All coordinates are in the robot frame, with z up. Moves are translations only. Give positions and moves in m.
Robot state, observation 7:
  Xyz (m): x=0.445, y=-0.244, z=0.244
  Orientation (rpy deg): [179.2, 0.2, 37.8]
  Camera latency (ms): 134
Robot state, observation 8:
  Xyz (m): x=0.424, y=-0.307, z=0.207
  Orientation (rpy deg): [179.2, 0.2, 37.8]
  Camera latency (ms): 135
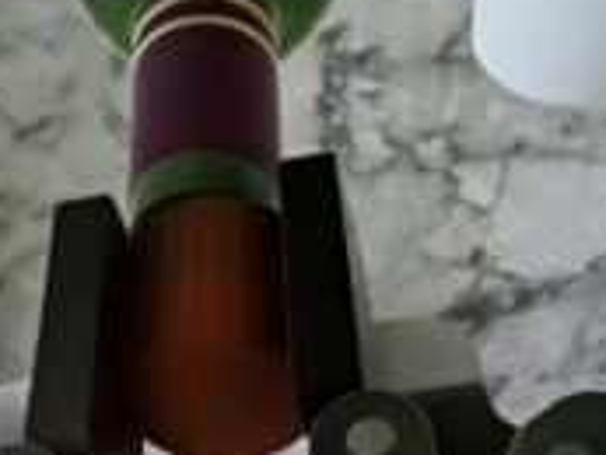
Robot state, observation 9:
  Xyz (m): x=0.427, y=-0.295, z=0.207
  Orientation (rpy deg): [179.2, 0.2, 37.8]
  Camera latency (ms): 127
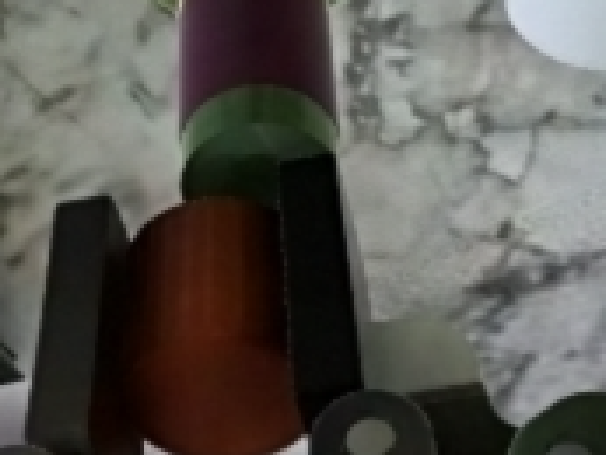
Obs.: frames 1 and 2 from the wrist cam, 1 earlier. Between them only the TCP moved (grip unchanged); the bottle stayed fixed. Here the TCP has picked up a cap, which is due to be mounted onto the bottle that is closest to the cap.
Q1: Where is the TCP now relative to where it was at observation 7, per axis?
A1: x=-0.018, y=-0.051, z=-0.037
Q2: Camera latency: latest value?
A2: 127 ms
